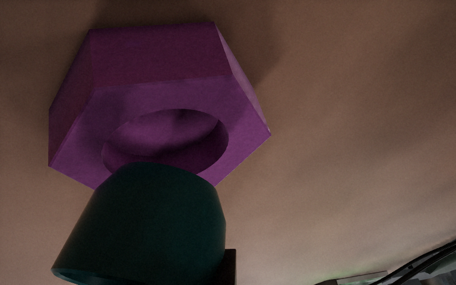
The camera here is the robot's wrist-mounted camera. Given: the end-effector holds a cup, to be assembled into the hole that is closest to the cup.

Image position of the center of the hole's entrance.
(167, 150)
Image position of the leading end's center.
(168, 185)
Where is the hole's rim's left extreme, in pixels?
(103, 163)
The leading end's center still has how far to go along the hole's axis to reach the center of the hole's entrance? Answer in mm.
18.2 mm
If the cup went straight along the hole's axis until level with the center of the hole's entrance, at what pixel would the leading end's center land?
(161, 151)
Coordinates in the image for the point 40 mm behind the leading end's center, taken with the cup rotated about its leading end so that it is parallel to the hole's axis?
(185, 276)
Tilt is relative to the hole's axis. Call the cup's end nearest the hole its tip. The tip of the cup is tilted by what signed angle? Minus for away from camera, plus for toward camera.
+7°
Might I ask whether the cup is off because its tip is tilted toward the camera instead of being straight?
Yes
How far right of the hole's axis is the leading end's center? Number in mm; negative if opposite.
-2.8
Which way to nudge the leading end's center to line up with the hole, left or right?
right
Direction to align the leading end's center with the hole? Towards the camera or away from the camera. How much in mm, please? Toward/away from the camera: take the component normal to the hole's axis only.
away, 0.6 mm
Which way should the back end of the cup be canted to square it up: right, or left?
It should be canted right.
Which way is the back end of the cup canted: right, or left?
It's canted left.
